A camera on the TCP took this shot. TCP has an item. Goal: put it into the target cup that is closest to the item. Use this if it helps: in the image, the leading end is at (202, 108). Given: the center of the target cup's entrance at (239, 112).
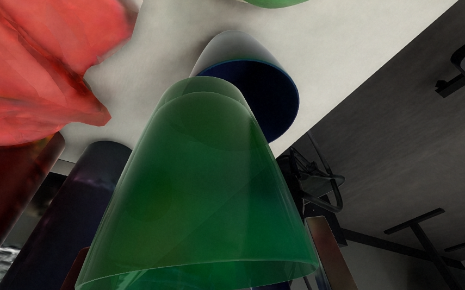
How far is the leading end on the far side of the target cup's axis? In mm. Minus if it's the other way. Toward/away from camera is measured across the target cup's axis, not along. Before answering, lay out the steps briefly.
Leading end at (202, 108), target cup at (239, 112)
Gap along the axis ≈ 8.0 mm
Pushed straight in, it lands at (203, 99)
Its miss has a component of 13.3 px nearer to the camera
Scale that way ≈ 1.19 px/mm
Offset = 13.3 / 1.19 = 11.2 mm
=> -11.2
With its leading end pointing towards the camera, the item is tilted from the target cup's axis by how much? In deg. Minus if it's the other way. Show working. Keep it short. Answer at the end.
If it were straight, the item would be seen about 40° from end-on
It's seen about 47° from end-on
Its tail end leans 47 - 40 = 7° further from the camera, so its leading end points nearer to the camera
=> 7
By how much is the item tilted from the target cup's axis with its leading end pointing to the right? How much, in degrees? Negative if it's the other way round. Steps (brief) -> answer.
Leading end at (202, 108)
50 mm back along its center line: (205, 190)
If it were straight, that would be at (197, 184)
The difference has a component of 6.7 px to the right
At about 2.3 px/mm, that's 6.7 / 2.3 = 2.9 mm
Its tail end leans asin(2.9 / 50) = 3° that way, so its leading end points to the left
=> -3
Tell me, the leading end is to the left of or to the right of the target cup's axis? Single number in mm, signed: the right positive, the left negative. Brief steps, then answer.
Leading end at (202, 108), target cup at (239, 112)
Gap along the axis ≈ 8.0 mm
Pushed straight in, it lands at (203, 99)
Its miss has a component of 35.6 px to the left
Scale that way ≈ 1.55 px/mm
Offset = 35.6 / 1.55 = 23.0 mm
=> -23.0
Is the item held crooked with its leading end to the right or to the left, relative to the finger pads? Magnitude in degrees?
left, 1 degree
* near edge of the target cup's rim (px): (241, 60)
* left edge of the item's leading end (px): (160, 111)
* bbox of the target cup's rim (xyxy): [182, 60, 297, 149]
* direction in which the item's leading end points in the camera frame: [-0.08, -0.71, 0.70]
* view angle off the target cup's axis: 42 degrees
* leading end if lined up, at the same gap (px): (240, 120)
